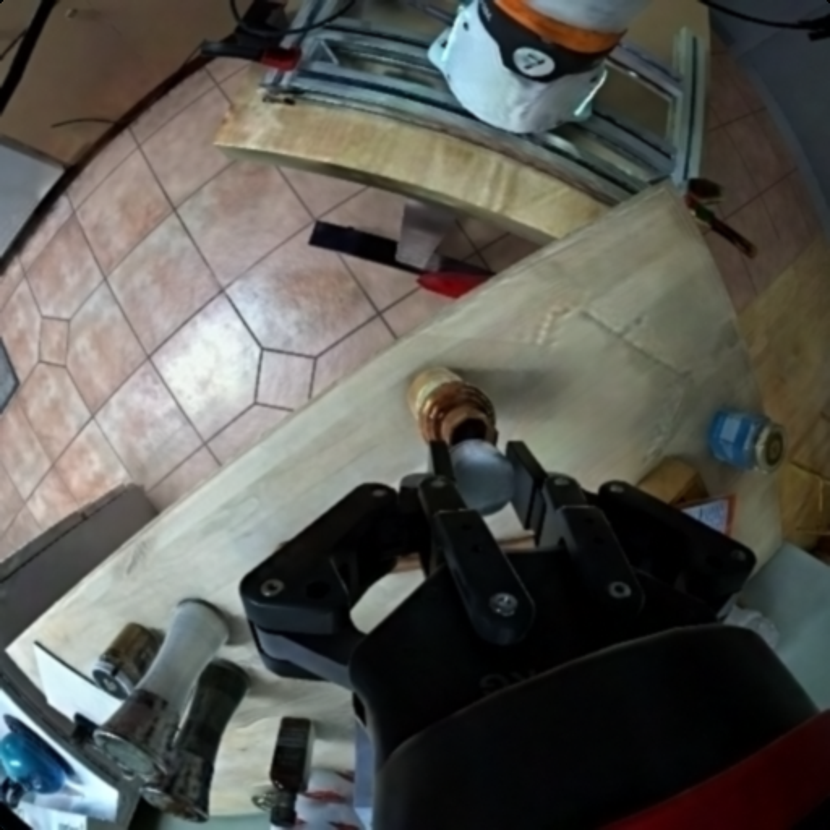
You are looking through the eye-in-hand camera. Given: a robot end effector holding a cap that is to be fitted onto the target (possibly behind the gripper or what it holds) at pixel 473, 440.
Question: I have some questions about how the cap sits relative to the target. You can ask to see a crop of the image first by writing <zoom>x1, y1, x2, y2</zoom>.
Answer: <zoom>380, 380, 560, 560</zoom>
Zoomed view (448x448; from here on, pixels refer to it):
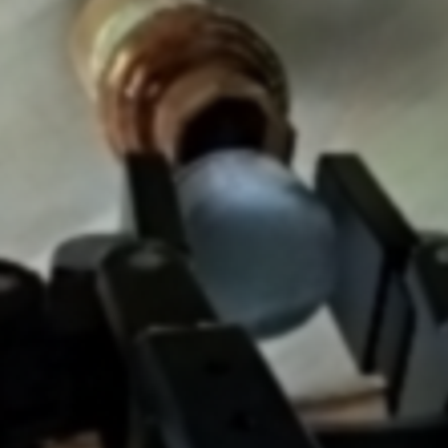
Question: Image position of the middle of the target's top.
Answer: (234, 151)
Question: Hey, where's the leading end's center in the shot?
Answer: (234, 232)
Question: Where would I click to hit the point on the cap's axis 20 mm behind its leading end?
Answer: (257, 261)
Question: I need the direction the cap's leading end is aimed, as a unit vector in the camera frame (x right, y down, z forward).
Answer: [-0.04, -0.09, 1.00]
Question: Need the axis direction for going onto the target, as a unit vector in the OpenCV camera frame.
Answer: [-0.07, -0.19, 0.98]
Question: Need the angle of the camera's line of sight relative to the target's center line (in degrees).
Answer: 19°
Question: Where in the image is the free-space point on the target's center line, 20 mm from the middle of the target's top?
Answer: (259, 181)
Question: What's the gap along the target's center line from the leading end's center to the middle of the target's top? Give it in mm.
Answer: 11 mm
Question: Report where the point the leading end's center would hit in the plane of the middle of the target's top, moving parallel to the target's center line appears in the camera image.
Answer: (223, 213)
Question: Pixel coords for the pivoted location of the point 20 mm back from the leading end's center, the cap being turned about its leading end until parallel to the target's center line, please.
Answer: (261, 273)
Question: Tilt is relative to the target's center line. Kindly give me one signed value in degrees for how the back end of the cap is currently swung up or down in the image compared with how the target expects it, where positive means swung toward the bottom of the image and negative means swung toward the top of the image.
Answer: -6°
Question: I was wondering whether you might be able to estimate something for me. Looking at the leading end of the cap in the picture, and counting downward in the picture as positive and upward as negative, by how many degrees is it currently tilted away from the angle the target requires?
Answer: +6°
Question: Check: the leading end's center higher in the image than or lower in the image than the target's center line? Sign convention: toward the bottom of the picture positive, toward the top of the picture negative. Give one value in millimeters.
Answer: 12
